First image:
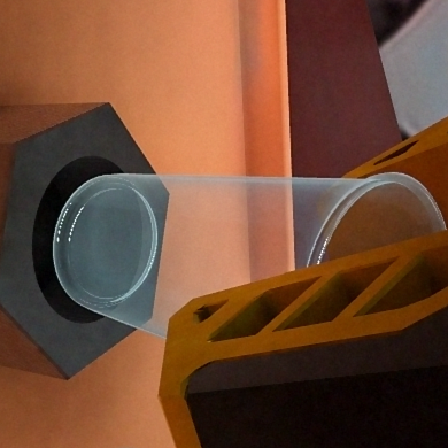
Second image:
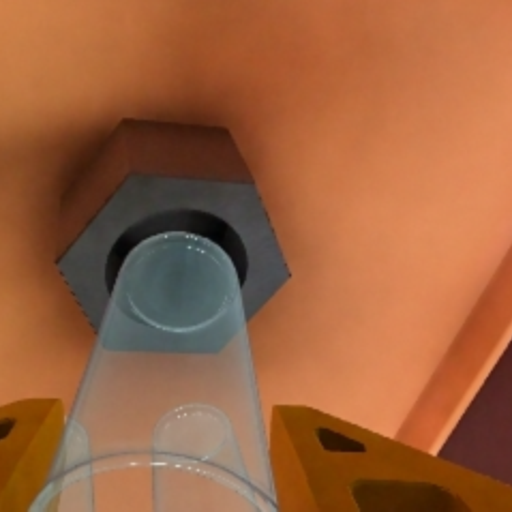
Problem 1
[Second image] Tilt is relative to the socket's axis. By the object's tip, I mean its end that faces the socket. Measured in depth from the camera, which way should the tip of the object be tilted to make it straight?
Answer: Toward the camera

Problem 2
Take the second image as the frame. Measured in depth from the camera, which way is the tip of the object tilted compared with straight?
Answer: Away from the camera

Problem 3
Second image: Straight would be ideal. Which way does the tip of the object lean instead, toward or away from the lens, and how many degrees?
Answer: Away from the lens, 4°

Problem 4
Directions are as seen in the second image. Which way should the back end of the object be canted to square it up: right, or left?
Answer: It should be canted right.

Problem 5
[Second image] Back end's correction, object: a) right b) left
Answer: a
